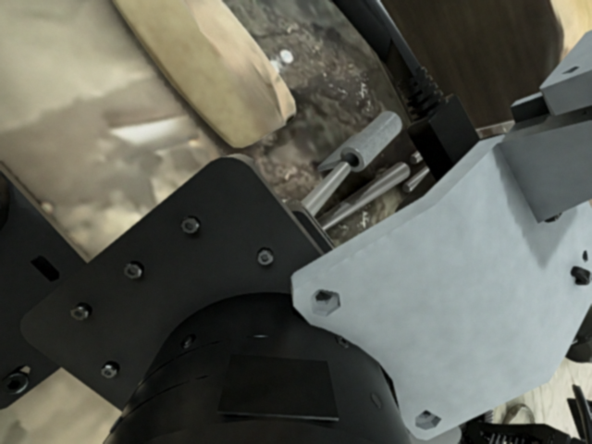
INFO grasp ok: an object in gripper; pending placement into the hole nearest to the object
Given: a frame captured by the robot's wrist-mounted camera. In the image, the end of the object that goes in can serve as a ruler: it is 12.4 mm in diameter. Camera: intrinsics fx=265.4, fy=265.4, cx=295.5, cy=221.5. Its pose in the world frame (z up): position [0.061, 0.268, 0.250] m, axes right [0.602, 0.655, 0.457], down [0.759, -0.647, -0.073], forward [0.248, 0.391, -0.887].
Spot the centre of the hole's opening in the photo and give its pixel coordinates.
(352, 159)
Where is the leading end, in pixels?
(345, 166)
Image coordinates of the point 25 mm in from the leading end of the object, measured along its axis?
(328, 185)
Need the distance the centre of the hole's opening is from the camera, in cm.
21.6 cm
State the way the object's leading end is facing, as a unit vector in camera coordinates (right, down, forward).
[0.58, -0.65, 0.49]
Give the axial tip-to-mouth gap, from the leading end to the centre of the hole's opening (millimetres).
4.7
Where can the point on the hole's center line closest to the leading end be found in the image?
(348, 163)
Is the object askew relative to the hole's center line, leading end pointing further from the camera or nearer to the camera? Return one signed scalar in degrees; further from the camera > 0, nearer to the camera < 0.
7
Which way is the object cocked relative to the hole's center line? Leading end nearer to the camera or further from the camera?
further
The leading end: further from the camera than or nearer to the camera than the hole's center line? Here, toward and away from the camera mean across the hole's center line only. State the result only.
further
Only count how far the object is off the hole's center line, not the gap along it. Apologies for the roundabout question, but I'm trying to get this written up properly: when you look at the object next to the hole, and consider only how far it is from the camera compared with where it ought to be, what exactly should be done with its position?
Move it closer to the camera
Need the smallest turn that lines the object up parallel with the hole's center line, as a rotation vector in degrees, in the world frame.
[7, 0, -1]
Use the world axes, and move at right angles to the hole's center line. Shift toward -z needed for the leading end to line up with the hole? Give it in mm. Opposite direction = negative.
-5.4
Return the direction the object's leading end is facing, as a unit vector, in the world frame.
[-0.02, 0.99, -0.12]
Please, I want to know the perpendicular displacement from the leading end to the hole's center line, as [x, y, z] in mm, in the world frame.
[-1.5, 0.0, 5.4]
